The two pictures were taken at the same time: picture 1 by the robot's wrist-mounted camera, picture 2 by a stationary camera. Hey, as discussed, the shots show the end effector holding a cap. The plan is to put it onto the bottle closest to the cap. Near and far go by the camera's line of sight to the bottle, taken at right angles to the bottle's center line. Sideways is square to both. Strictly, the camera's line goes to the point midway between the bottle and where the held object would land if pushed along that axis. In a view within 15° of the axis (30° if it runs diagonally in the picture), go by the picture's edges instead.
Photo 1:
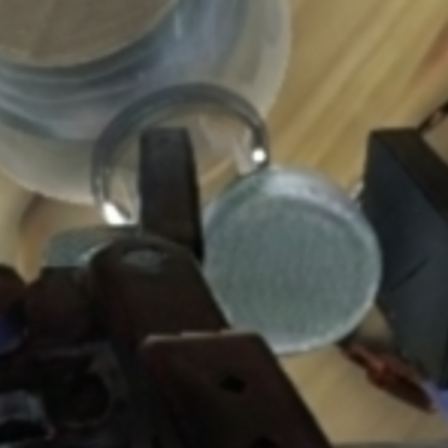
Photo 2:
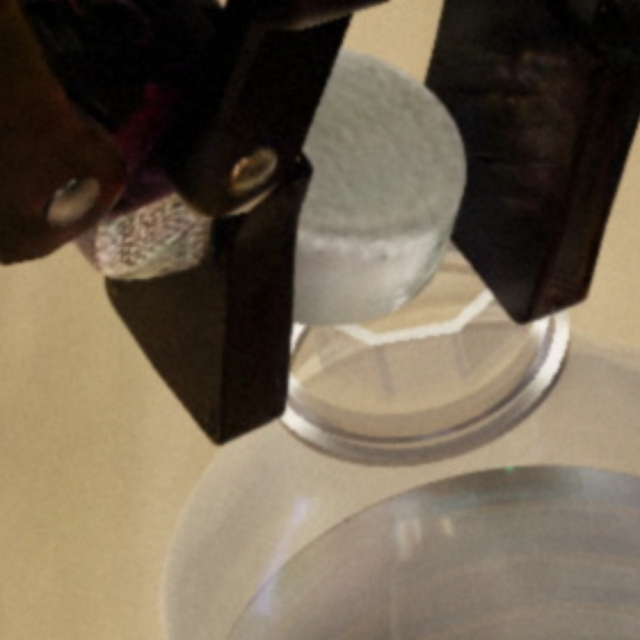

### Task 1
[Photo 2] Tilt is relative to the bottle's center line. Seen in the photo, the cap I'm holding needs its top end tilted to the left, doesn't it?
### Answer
Yes

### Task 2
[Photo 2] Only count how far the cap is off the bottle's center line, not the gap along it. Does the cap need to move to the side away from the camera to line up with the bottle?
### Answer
Yes

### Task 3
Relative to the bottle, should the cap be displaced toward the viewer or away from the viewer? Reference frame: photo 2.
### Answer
Away from the viewer

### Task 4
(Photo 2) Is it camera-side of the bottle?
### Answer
Yes.

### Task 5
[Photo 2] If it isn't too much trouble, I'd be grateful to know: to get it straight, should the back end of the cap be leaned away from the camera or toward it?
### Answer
Away

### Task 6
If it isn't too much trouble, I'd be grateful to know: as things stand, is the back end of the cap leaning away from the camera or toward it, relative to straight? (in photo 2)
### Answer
Toward

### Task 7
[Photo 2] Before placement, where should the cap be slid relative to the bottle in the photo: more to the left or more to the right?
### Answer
It should be slid more to the right.

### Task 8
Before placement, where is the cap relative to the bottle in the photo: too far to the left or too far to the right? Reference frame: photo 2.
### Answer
It's too far to the left.
